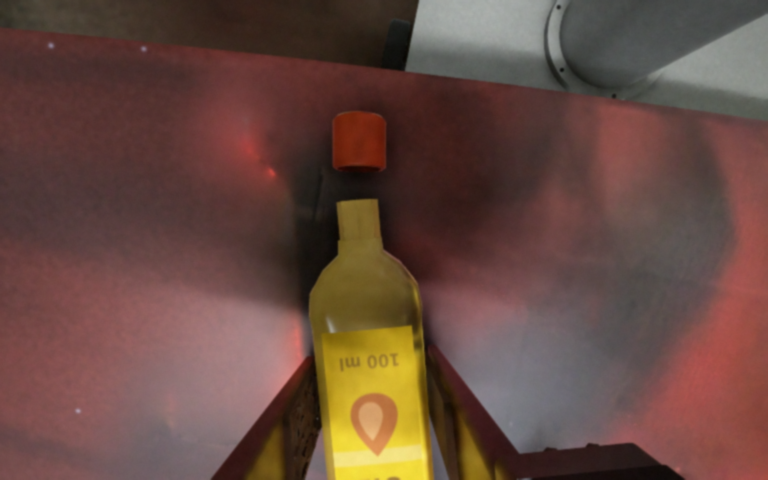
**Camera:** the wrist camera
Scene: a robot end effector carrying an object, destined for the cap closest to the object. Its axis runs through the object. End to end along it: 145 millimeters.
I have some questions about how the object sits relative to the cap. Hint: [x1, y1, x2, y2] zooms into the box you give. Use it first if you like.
[210, 120, 440, 350]
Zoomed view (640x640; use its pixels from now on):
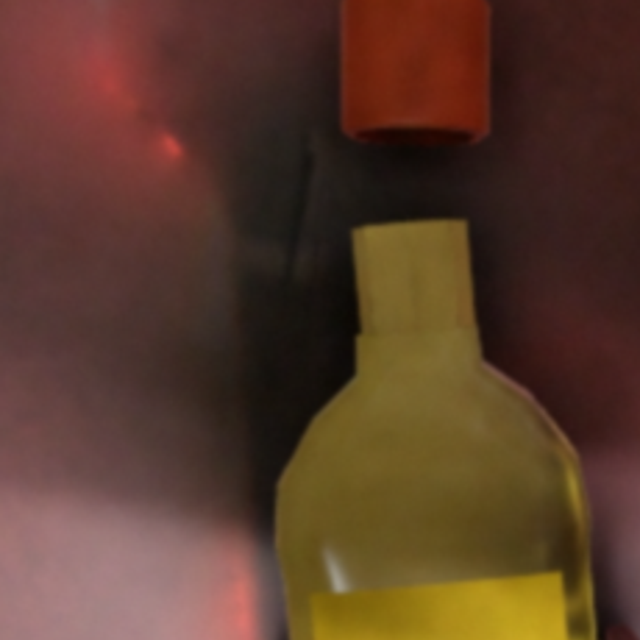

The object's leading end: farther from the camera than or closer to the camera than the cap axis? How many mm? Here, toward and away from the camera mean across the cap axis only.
Unclear from this view: somewhere between 7.0 mm closer and 4.0 mm farther. A closer look or another angle would help.

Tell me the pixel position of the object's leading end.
(409,225)

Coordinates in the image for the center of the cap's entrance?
(416,136)

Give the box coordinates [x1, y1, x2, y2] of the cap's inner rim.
[353, 127, 477, 145]

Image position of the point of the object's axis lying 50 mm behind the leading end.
(440,575)

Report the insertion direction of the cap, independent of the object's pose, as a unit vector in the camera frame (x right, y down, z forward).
[0.01, -1.00, -0.07]

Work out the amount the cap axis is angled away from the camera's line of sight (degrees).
82°

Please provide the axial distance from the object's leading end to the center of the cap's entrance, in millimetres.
12.3 mm

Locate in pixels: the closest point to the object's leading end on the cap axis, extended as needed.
(415,225)

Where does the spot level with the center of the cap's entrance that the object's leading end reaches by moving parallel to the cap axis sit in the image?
(409,135)
